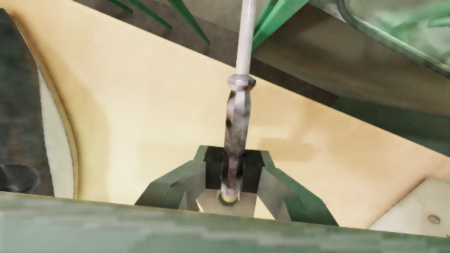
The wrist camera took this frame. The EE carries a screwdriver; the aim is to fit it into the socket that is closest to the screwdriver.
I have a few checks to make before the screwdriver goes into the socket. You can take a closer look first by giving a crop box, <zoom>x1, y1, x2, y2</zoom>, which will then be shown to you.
<zoom>170, 130, 280, 240</zoom>
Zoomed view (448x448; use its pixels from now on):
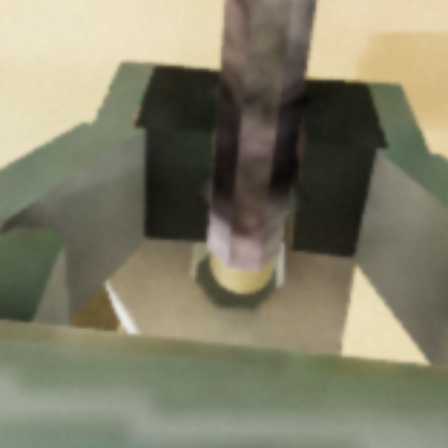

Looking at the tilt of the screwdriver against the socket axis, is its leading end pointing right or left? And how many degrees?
Left, 0.9°

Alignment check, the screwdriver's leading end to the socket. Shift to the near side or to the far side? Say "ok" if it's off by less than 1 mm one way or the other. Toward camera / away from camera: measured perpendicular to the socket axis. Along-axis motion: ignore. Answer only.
Far side

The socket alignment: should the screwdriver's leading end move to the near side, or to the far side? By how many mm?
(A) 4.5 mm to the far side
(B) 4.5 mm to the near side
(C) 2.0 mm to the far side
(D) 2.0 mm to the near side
C

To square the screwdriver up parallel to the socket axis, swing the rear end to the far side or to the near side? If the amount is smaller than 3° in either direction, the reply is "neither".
Near side

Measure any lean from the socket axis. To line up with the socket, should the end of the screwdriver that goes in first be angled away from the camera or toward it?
away

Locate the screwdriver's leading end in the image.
(241, 267)

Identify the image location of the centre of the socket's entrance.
(237, 258)

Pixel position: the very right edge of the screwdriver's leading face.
(272, 271)

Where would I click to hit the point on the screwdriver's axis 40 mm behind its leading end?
(264, 55)

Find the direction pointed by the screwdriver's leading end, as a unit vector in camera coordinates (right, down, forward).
[-0.06, 0.91, 0.41]

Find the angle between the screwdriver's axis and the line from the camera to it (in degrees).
38.9°

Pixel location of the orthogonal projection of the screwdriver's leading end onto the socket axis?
(238, 254)

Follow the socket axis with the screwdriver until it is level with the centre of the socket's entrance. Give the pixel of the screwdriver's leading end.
(241, 271)
